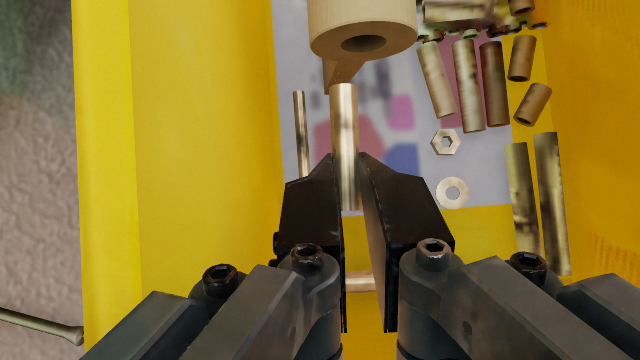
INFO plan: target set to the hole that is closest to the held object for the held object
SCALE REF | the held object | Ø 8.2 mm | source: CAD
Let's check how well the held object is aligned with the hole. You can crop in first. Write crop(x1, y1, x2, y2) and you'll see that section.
crop(260, 30, 460, 230)
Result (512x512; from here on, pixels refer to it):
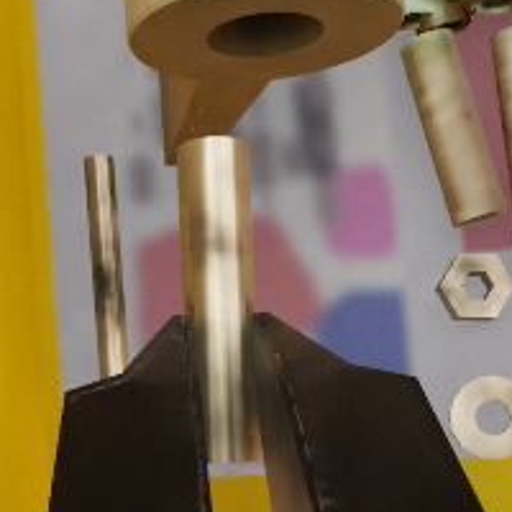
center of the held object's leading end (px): [211, 147]
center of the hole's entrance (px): [264, 35]
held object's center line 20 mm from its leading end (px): [219, 316]
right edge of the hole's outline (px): [324, 29]
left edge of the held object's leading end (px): [176, 149]
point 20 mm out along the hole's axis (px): [277, 212]
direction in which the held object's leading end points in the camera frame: [-0.04, -1.00, 0.08]
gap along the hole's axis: 10.1 mm
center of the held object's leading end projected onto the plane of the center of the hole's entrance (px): [205, 63]
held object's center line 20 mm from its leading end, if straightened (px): [223, 316]
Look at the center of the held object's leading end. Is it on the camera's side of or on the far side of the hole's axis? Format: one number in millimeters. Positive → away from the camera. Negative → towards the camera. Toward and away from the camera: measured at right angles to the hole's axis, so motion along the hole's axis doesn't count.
6.9
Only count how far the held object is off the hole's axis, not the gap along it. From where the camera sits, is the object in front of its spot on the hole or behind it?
behind
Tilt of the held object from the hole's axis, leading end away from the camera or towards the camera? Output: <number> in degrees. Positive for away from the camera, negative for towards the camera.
0
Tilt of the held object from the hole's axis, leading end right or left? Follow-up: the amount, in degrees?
1° right
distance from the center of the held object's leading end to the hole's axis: 9.8 mm
